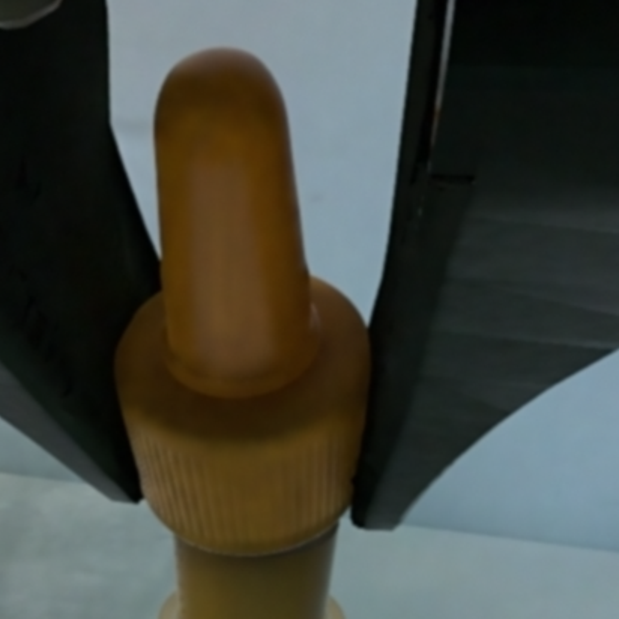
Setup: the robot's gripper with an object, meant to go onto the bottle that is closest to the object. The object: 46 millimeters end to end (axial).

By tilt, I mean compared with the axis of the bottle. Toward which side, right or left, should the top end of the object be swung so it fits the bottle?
right

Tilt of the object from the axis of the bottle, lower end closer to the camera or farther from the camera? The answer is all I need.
Farther

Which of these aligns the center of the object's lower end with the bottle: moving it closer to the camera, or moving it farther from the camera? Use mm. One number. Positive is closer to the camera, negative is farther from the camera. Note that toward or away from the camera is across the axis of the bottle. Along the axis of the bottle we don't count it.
-3.2

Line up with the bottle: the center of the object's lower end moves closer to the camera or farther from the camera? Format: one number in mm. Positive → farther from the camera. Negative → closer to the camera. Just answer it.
+3.2

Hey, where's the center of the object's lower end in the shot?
(252, 465)

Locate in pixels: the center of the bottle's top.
(255, 516)

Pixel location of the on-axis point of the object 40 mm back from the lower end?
(222, 144)

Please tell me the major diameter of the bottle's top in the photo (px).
169 px

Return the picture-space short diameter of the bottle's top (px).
77 px

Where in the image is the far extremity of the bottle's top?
(256, 481)

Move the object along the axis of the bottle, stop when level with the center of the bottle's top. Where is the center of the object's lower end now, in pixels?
(250, 526)

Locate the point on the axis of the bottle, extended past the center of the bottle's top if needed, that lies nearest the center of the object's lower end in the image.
(257, 456)
